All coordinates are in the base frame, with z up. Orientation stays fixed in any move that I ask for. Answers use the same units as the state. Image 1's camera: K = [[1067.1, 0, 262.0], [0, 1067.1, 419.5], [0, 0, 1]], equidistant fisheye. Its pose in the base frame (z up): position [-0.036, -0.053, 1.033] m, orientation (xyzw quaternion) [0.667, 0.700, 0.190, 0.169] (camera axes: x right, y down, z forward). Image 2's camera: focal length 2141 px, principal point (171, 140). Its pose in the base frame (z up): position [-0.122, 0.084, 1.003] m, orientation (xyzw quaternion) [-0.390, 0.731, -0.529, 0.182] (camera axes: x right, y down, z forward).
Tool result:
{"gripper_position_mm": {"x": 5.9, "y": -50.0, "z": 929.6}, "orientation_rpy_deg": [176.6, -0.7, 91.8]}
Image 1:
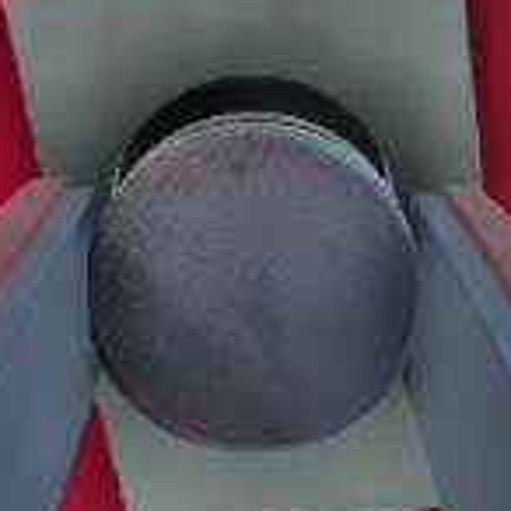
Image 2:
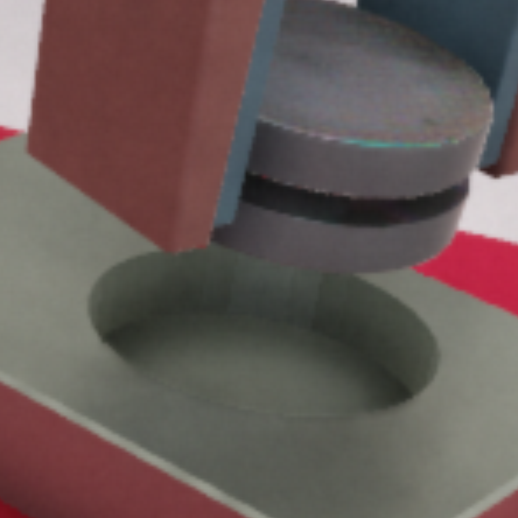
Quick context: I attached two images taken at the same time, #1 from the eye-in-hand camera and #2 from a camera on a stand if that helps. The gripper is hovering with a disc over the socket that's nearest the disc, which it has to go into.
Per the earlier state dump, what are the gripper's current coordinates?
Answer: {"x": 5.9, "y": -50.0, "z": 929.6}

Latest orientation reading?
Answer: [176.6, -0.7, 91.8]

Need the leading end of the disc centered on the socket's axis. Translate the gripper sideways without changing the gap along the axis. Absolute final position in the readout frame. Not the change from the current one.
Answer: {"x": 5.3, "y": -50.0, "z": 929.6}

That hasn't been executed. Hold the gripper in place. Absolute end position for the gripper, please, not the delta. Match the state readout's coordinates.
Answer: {"x": 5.9, "y": -50.0, "z": 929.6}
